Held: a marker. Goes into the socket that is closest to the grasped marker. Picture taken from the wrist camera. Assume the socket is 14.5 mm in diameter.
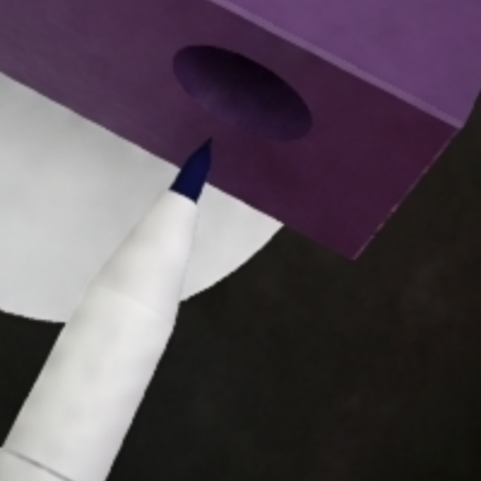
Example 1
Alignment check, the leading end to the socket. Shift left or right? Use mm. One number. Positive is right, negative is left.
0.5

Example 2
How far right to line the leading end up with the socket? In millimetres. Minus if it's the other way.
0.5

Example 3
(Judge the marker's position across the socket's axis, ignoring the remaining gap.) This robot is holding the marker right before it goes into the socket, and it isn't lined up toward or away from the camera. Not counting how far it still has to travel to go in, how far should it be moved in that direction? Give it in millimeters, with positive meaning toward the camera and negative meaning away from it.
+2.8 mm

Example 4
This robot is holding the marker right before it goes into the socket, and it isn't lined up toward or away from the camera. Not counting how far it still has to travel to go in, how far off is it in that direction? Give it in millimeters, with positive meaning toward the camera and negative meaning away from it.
-2.8 mm

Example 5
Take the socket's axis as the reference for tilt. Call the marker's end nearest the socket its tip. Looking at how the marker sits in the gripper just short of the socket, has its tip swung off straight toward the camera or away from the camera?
Its tip has swung 5° toward the camera.

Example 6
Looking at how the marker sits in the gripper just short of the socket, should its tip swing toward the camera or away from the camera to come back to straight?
Its tip should swing 5° away from the camera.

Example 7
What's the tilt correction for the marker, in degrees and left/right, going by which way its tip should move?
3° right

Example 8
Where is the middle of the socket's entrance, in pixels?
(241, 94)

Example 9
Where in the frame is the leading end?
(212, 135)

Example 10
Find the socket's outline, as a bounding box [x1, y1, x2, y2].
[172, 45, 312, 140]

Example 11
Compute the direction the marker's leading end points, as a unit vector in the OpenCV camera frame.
[0.43, -0.82, 0.38]

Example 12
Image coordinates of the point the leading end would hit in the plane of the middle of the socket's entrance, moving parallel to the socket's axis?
(230, 103)

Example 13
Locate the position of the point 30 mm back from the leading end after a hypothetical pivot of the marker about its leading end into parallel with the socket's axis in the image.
(53, 422)
